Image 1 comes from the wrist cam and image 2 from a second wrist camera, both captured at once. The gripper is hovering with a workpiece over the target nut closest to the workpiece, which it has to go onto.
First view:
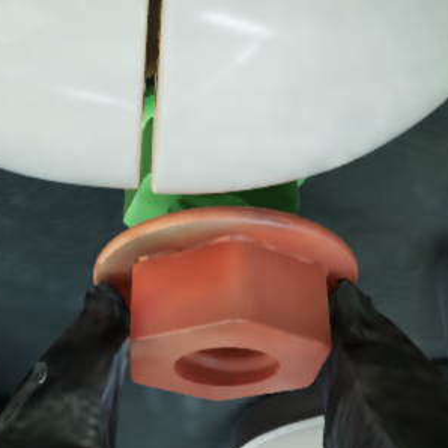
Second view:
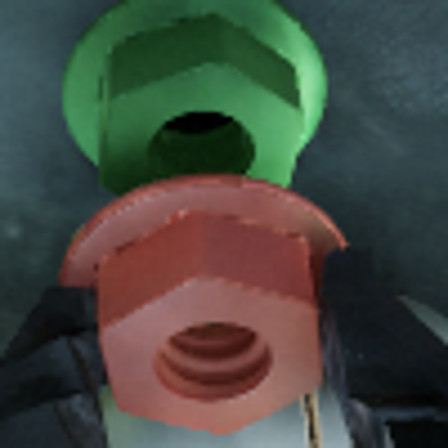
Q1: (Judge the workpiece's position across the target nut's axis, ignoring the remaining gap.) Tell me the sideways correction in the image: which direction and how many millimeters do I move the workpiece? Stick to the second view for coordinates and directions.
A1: Right, 1.0 mm
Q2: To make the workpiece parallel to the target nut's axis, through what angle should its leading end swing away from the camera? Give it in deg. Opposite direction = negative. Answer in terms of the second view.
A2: -1
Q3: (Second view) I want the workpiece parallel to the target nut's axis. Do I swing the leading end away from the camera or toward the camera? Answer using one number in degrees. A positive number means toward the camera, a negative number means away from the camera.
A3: 1
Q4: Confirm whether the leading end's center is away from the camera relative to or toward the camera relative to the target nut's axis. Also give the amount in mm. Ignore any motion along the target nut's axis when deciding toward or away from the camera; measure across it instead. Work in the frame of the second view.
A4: away, 8.0 mm
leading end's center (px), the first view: (224, 273)
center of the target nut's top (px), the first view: (209, 217)
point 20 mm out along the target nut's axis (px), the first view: (209, 340)
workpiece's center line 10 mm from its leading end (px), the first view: (226, 343)
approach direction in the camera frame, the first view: [0.01, -0.86, 0.51]
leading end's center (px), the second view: (205, 280)
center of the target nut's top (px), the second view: (201, 153)
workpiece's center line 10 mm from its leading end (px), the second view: (211, 342)
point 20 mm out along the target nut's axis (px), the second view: (213, 269)
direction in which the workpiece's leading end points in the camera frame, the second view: [-0.13, -0.57, 0.81]
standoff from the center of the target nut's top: 13.7 mm
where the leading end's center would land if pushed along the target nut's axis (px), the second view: (197, 202)
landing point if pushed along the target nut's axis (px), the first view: (223, 187)
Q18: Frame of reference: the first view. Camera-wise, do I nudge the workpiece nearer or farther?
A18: farther
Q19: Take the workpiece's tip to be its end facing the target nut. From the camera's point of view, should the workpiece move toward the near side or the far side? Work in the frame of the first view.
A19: Toward the far side.
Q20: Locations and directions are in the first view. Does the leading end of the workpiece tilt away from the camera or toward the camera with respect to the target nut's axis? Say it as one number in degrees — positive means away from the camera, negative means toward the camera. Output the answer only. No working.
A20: -1
